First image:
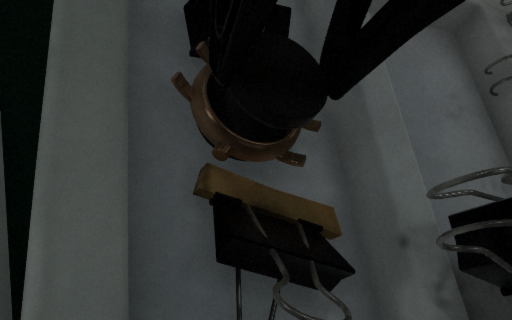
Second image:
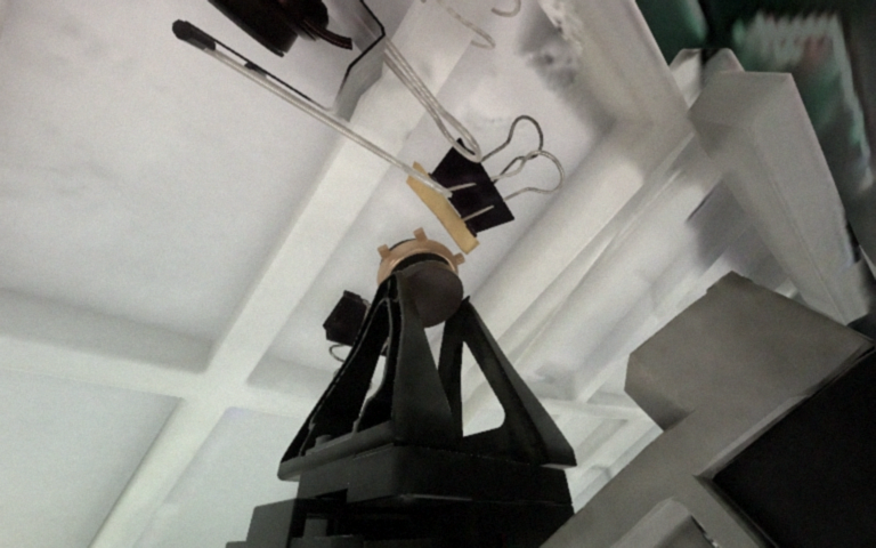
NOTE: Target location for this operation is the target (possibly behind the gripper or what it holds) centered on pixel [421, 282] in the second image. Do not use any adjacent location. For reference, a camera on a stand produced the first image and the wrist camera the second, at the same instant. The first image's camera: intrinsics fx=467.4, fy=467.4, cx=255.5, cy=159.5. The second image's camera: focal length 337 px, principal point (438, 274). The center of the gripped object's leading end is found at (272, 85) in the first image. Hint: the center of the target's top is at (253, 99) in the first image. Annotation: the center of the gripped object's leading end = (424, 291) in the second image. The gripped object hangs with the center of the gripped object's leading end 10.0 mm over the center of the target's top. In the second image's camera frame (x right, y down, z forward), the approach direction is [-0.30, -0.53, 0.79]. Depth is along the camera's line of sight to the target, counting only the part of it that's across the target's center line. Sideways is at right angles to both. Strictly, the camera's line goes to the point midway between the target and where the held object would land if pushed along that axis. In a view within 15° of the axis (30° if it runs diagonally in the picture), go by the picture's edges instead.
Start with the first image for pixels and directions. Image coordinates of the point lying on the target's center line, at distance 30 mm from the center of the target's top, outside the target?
(295, 42)

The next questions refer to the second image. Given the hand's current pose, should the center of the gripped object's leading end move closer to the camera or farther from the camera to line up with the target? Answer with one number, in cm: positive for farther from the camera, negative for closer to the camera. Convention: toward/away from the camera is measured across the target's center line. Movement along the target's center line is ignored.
0.2

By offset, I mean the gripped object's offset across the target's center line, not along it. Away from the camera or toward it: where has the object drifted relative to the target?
Toward it

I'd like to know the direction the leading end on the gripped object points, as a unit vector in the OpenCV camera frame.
[-0.30, -0.54, 0.79]

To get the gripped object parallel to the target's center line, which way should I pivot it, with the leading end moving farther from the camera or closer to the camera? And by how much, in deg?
farther, 1°

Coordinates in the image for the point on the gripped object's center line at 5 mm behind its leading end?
(427, 297)

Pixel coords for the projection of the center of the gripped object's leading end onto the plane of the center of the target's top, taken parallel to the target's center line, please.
(419, 279)

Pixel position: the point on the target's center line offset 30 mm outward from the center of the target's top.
(439, 321)

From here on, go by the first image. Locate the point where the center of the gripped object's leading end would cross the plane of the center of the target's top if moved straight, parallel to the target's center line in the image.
(259, 102)

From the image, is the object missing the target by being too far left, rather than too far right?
No

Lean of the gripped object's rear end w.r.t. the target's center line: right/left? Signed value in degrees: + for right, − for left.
-1
